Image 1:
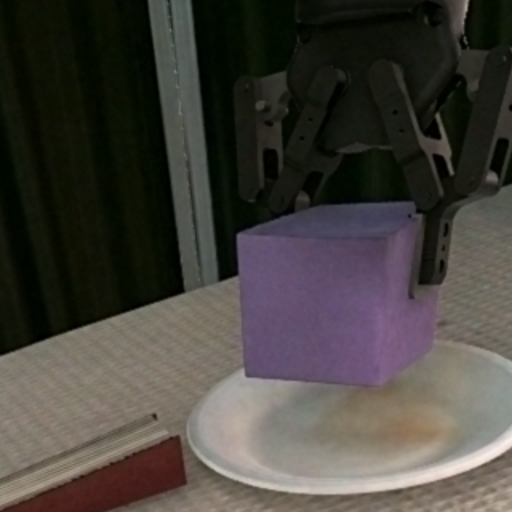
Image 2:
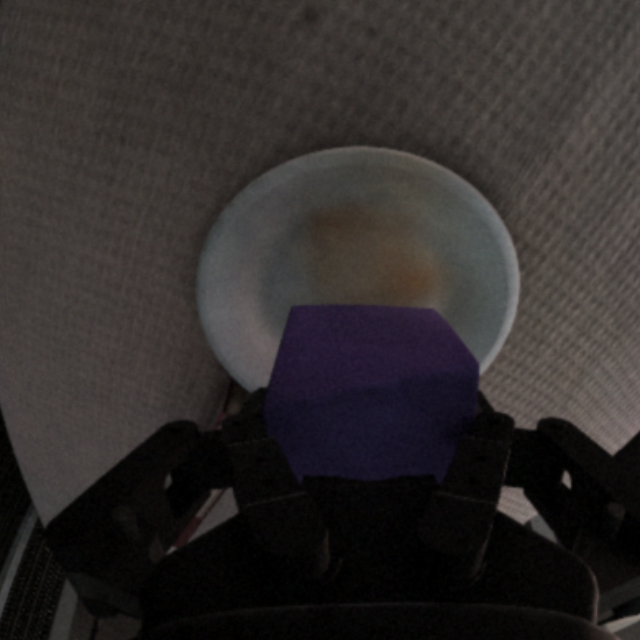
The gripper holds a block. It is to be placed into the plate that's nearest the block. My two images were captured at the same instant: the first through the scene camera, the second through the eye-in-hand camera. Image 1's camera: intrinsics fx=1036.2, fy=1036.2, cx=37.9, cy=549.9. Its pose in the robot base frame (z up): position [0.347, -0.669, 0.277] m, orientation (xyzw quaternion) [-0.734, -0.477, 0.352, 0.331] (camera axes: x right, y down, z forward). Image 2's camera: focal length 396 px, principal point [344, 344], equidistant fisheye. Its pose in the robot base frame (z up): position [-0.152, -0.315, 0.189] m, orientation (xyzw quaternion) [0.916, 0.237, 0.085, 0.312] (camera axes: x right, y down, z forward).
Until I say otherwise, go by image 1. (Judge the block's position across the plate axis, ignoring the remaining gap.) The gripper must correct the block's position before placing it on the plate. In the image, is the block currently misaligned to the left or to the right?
To the left
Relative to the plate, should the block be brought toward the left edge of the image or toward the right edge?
It should be brought toward the right edge.
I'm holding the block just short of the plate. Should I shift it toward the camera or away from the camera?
I should shift it away from the camera.
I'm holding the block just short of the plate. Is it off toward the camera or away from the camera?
It's off toward the camera.
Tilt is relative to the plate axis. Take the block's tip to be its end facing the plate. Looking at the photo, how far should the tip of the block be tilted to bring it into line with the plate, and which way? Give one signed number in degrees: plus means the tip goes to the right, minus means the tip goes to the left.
2°
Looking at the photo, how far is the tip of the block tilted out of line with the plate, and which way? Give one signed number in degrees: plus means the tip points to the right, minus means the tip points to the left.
-2°
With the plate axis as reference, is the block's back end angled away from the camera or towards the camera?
away
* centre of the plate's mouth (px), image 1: [349, 405]
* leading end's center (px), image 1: [340, 363]
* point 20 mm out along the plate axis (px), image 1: [347, 370]
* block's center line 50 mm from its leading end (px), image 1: [339, 263]
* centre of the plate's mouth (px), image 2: [355, 318]
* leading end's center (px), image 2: [360, 369]
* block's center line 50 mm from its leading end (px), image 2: [363, 445]
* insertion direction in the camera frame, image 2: [-0.01, -0.61, 0.79]
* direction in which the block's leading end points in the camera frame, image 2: [0.01, -0.52, 0.85]
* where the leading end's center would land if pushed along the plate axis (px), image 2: [358, 333]
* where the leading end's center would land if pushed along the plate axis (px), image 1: [342, 414]
